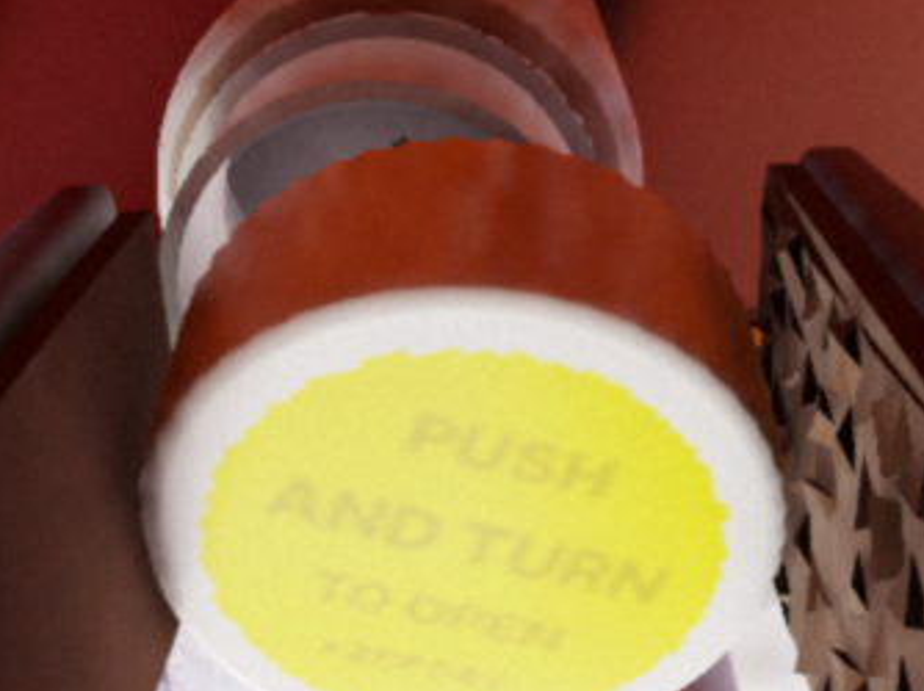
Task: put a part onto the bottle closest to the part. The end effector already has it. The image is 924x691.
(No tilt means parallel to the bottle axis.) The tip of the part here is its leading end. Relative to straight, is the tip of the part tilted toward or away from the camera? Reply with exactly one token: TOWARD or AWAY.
TOWARD

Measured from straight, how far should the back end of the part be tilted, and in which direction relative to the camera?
11°, toward the camera

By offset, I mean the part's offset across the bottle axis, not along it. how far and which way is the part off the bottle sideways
6.9 mm right
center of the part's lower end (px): [466, 395]
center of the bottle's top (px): [374, 295]
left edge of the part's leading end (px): [177, 368]
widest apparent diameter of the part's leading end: 579 px
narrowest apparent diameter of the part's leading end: 457 px
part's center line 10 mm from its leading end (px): [464, 501]
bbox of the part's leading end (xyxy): [177, 137, 756, 595]
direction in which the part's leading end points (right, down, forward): [-0.06, -0.64, 0.76]
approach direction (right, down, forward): [-0.06, -0.48, 0.88]
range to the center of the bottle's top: 9.7 cm
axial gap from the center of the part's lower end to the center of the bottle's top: 9.6 mm
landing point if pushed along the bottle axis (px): [468, 334]
